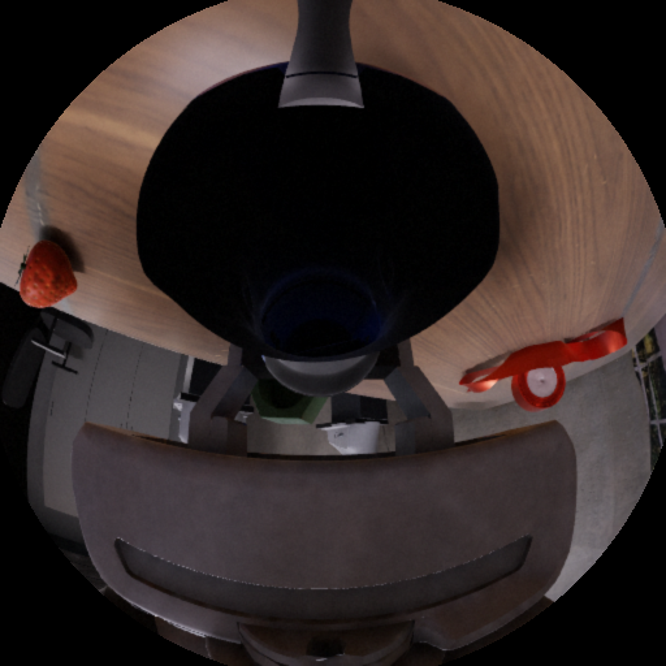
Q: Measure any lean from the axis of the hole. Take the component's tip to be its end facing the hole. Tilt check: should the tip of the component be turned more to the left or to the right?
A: right
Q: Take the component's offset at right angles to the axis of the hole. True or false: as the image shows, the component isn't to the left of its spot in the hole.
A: True
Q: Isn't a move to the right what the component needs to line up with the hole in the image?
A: No
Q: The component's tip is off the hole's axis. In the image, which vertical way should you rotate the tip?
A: Down
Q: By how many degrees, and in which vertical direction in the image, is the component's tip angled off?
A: 13° up
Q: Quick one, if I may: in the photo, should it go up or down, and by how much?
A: Up, 3.7 mm
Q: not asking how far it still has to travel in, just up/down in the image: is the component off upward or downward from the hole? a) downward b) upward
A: a
